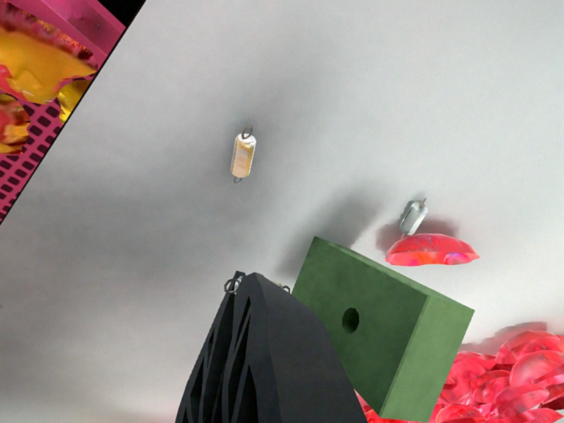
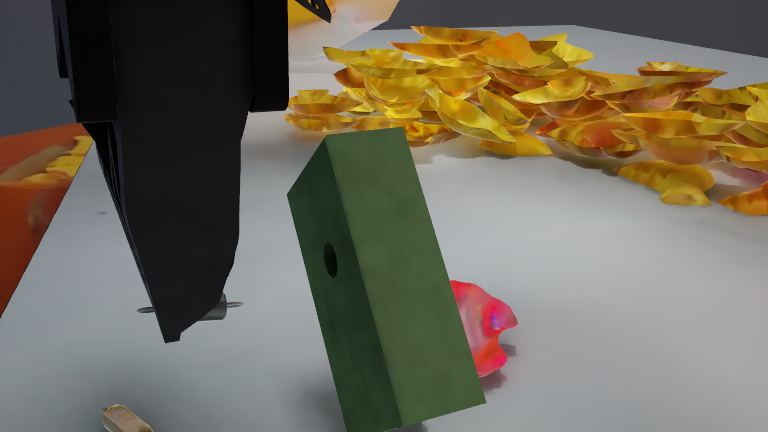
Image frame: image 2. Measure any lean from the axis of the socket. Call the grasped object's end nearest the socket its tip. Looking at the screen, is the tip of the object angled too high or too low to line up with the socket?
Too low
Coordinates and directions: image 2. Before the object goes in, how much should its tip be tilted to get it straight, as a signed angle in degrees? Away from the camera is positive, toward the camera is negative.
-3°
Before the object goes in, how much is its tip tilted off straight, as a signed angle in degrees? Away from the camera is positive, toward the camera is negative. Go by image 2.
+3°
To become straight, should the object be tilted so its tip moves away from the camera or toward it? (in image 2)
It should be tilted so its tip moves toward the camera.
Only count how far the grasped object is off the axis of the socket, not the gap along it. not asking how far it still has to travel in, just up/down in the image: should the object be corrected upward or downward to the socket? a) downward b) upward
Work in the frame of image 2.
b
